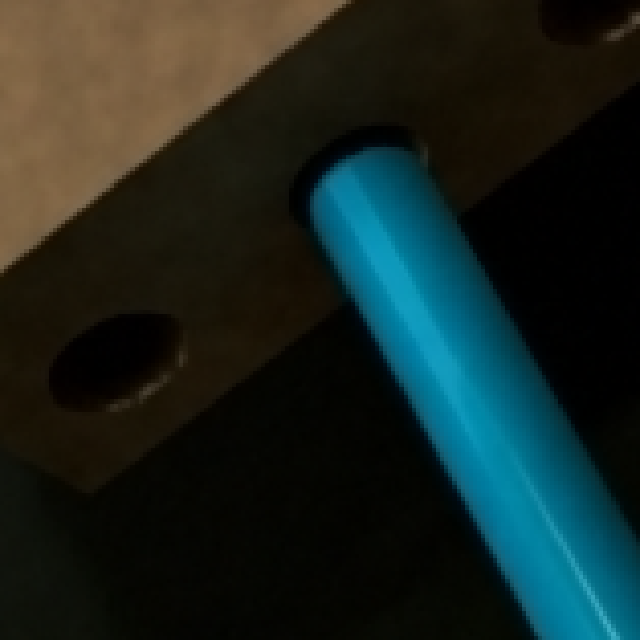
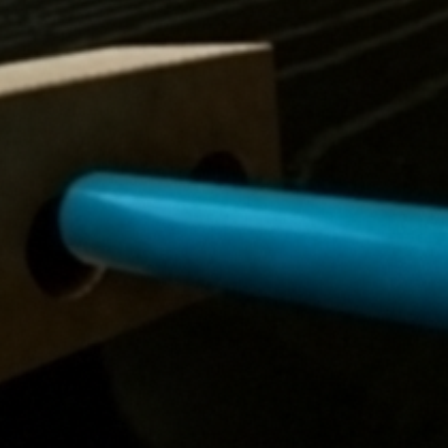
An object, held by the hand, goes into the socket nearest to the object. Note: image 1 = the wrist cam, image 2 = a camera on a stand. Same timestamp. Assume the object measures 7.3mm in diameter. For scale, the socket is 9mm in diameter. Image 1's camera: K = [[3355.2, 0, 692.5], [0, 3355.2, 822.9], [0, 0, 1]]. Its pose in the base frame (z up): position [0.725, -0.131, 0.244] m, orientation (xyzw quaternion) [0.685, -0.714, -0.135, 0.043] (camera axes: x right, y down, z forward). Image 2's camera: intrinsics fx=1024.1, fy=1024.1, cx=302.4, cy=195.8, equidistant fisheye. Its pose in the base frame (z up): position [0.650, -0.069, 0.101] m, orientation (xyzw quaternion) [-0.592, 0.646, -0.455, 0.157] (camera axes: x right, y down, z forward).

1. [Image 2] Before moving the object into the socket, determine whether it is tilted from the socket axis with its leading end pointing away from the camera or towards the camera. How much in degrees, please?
0°
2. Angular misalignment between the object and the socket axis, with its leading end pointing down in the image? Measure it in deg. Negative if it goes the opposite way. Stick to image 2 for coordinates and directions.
0
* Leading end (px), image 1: (361, 182)
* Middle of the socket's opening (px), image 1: (359, 179)
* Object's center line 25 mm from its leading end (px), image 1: (545, 512)
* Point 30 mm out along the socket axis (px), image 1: (579, 571)
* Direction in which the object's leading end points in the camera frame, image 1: [-0.45, -0.80, 0.40]
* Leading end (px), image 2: (88, 216)
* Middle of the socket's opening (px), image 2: (69, 246)
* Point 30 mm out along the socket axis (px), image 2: (370, 298)
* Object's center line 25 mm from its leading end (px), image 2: (336, 253)
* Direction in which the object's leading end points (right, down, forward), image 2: [-0.79, -0.08, 0.61]
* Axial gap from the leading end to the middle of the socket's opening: 2 mm
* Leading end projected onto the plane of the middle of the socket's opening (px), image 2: (71, 214)
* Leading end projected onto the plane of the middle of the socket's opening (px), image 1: (346, 155)
